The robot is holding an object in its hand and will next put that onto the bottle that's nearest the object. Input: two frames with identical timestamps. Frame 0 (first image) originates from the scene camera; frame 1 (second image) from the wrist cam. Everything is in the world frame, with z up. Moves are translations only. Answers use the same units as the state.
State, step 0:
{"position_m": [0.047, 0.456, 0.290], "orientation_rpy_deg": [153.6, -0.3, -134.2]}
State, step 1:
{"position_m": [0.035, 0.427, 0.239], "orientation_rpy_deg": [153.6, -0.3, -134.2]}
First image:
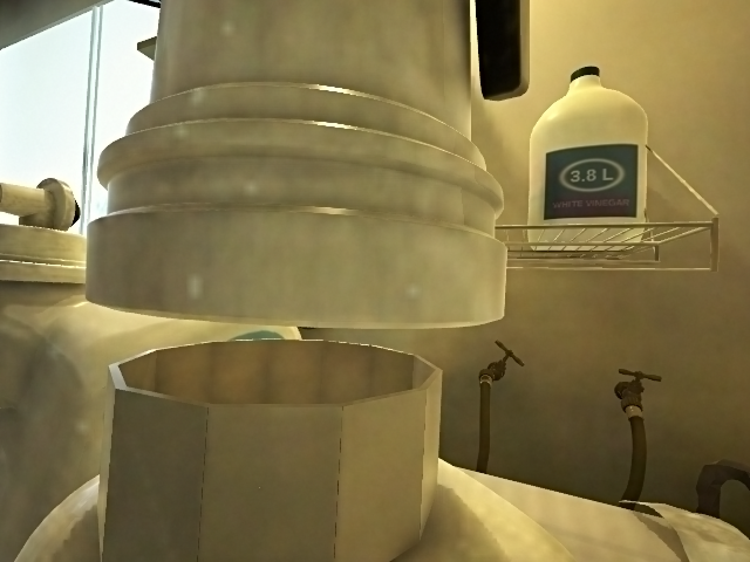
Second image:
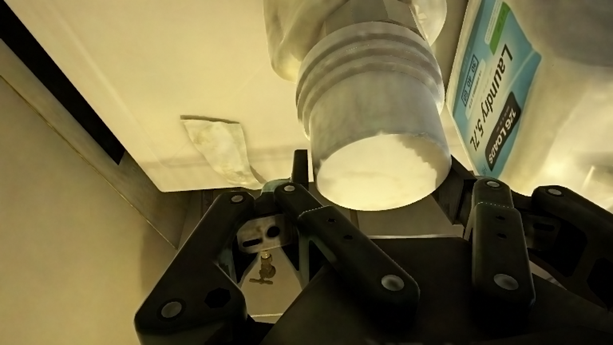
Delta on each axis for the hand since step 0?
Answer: [-0.012, -0.029, -0.051]
